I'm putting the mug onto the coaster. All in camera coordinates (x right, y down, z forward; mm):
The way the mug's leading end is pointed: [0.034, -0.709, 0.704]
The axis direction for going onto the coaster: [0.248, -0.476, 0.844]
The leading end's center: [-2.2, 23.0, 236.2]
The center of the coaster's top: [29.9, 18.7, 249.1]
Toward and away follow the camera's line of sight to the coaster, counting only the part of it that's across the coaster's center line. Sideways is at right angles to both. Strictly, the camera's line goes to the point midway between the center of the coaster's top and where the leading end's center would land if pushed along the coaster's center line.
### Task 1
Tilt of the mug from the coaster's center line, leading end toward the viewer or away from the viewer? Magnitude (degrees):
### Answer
12.6° toward

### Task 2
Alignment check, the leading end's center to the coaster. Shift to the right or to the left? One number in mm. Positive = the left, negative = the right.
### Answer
-27.4

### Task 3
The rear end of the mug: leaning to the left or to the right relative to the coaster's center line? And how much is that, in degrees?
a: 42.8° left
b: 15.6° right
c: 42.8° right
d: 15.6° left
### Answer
b
